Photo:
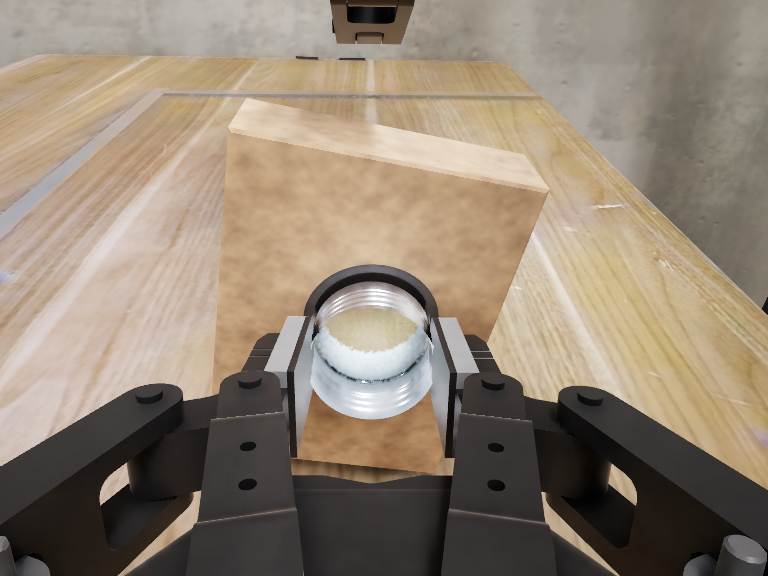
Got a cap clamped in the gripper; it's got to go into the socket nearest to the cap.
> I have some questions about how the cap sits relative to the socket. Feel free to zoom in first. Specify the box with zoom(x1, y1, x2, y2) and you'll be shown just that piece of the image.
zoom(250, 170, 490, 410)
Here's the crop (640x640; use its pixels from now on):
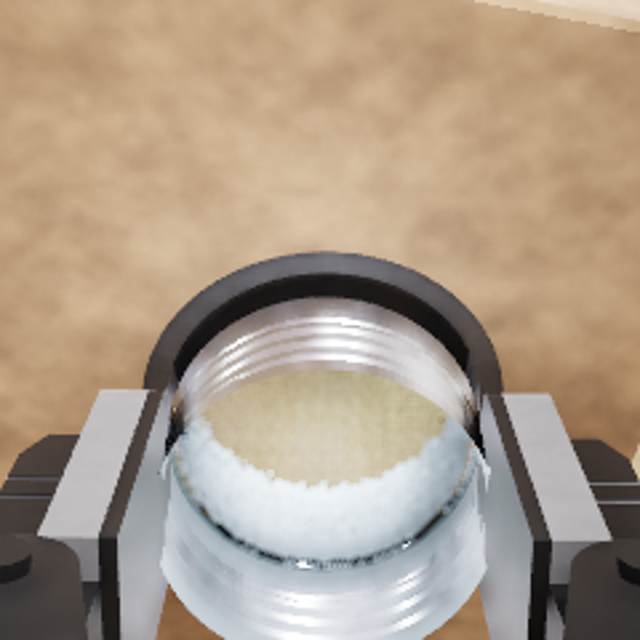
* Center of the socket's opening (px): (323, 406)
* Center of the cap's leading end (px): (324, 436)
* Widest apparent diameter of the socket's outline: 313 px
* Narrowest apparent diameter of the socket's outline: 250 px
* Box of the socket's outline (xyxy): [166, 273, 479, 523]
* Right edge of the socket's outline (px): (479, 399)
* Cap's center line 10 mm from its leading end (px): (324, 481)
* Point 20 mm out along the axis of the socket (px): (328, 521)
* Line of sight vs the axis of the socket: 37.1 degrees
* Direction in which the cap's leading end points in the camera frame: [-0.02, -0.41, 0.91]
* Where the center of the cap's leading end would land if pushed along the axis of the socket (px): (323, 406)
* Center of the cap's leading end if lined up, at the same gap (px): (324, 435)
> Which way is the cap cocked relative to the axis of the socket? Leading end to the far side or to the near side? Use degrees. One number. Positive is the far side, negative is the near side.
+9.4
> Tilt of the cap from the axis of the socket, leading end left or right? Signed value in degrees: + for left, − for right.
-0.9
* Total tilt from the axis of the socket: 9.4 degrees
